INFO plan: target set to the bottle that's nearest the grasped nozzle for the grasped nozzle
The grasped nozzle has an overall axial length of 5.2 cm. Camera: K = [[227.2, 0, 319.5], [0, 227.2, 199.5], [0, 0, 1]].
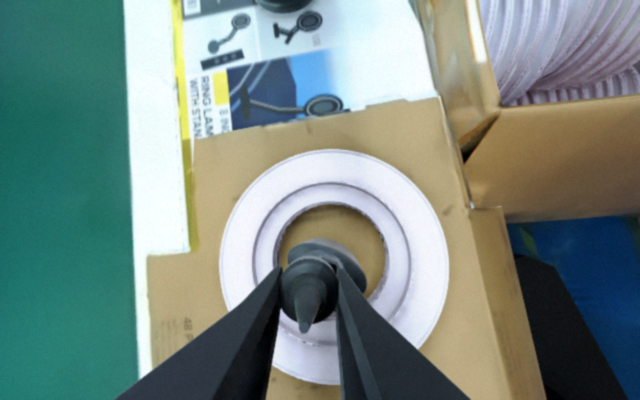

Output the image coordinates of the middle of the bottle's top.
(324, 279)
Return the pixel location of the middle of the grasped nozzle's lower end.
(309, 283)
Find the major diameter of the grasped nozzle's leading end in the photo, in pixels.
57 px
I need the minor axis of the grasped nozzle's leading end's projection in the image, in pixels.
54 px
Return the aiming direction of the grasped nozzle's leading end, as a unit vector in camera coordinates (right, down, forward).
[-0.02, 0.15, 0.99]
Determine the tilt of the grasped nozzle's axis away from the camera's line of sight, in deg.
12 degrees
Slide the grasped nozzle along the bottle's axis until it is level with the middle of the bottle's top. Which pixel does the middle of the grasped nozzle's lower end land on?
(310, 281)
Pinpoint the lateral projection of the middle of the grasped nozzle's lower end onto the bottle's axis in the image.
(323, 280)
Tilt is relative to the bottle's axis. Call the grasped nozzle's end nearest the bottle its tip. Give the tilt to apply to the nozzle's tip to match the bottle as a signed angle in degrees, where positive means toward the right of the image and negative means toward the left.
+6°
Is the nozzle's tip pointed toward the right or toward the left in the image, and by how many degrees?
Toward the left, 6°
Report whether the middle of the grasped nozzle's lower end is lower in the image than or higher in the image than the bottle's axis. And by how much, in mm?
lower, 1.4 mm
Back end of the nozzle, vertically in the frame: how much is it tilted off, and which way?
2°, up
